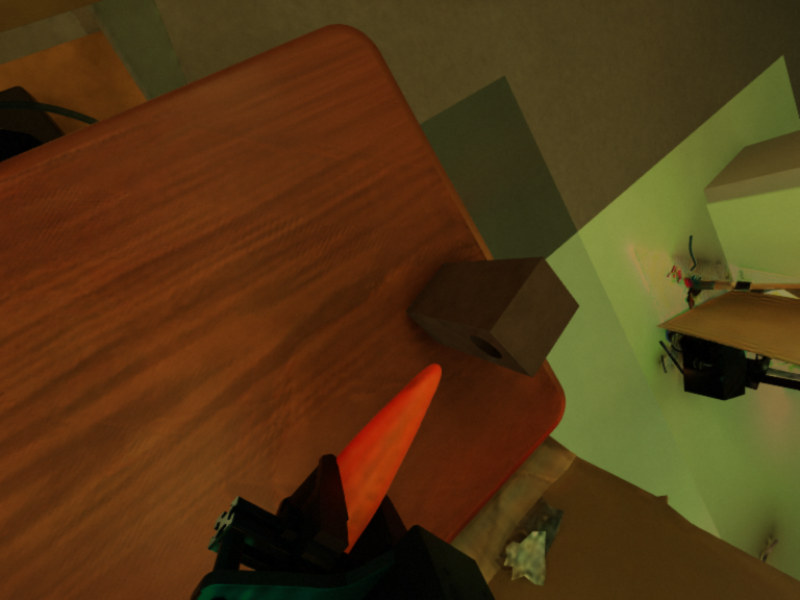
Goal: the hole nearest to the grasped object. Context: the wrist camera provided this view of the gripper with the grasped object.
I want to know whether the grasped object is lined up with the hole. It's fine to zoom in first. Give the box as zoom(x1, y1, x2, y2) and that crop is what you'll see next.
zoom(320, 280, 550, 510)
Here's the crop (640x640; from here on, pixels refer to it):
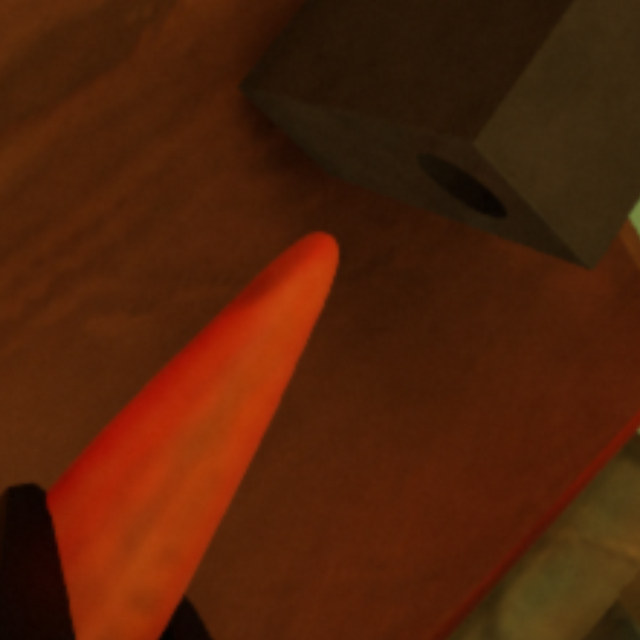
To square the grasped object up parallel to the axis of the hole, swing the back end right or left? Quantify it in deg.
0.5 degrees left
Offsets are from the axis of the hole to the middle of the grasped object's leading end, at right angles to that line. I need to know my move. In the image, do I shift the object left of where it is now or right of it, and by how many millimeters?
Right of it, 12.9 mm
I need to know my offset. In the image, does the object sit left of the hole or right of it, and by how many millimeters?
Left of it, 12.9 mm
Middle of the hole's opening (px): (460,185)
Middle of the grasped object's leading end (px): (330,235)
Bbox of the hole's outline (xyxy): [415, 152, 507, 218]
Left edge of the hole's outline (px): (416,154)
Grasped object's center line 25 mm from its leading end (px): (244,355)
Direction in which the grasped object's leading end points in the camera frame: [0.61, -0.76, 0.24]
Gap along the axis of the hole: 21.2 mm
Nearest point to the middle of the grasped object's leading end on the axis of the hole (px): (391,282)
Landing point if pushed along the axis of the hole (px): (399,141)
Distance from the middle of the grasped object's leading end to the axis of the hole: 13.0 mm
